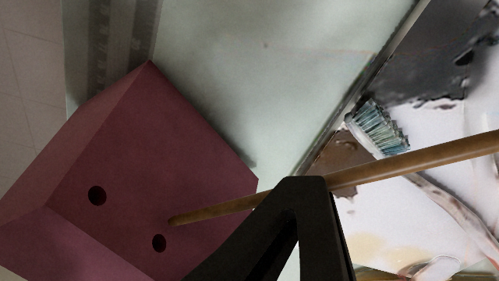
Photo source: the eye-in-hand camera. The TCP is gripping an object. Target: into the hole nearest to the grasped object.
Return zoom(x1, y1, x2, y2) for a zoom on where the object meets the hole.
zoom(120, 160, 230, 270)
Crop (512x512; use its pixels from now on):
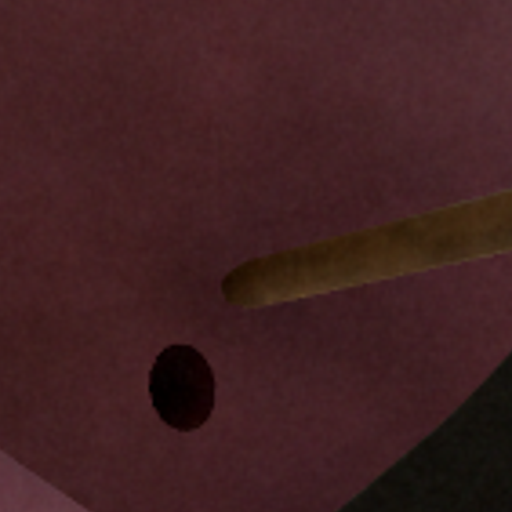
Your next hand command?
Tilt the object's rear end 3° up in the image and 9° toward the camera, pivoting on its leading end. Shift the object 6.4 mm down in the image and 6.1 mm toward the camera. Then push it straight in.
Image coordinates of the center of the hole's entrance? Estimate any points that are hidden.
(183, 387)
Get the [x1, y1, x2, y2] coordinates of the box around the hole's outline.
[149, 344, 215, 431]
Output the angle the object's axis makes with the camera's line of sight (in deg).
54°
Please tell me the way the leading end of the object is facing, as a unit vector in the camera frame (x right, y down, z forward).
[-0.89, 0.28, 0.36]
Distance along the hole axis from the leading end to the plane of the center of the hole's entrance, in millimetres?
1.7 mm
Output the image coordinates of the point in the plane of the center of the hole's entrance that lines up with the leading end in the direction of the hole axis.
(217, 293)
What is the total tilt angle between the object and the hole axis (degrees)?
10°
